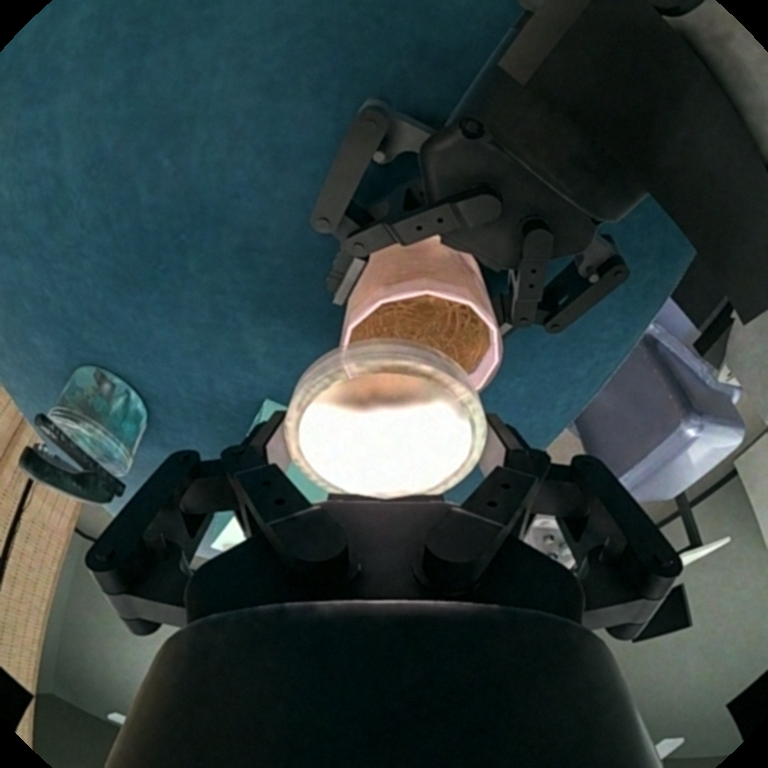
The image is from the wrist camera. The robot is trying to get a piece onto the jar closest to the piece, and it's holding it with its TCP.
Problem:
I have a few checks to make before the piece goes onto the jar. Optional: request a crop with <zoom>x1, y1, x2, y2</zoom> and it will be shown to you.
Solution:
<zoom>240, 170, 580, 510</zoom>
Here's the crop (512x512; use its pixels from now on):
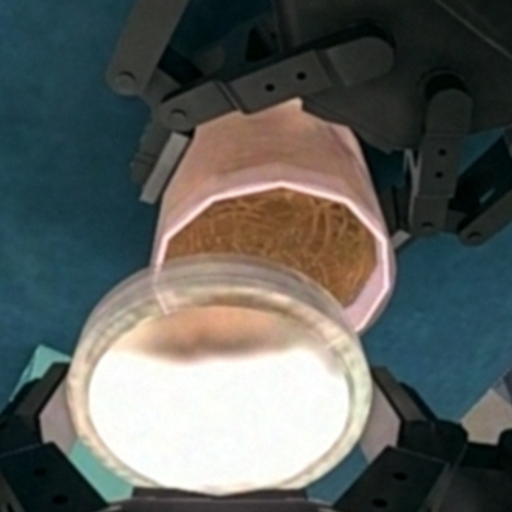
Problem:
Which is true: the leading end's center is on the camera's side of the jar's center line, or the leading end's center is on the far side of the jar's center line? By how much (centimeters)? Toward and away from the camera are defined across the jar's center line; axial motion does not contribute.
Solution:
far side, 0.92 cm
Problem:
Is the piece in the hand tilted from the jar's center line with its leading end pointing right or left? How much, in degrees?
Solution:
left, 1 deg
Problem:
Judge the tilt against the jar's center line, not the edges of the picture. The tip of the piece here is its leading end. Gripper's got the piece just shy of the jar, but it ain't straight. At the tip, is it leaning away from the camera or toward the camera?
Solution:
Away
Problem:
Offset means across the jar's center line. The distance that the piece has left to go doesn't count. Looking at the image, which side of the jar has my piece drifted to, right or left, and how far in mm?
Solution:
Left, 16.4 mm
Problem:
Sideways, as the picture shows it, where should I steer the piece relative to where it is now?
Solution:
Further right
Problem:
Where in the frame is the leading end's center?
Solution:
(219, 380)
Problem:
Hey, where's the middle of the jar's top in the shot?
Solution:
(269, 286)
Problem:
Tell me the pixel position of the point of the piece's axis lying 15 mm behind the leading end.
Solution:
(218, 417)
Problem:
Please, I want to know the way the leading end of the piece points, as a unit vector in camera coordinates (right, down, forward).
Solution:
[0.01, -0.58, 0.81]
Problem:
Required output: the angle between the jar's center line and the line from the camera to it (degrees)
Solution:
43 deg
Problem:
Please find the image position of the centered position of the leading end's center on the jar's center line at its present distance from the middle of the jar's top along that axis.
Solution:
(276, 358)
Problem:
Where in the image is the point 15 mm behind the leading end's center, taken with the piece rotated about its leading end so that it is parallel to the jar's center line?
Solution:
(219, 424)
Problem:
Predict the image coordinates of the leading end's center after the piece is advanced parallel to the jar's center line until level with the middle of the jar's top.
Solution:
(219, 308)
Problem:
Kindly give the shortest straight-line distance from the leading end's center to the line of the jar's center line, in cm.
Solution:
1.88 cm
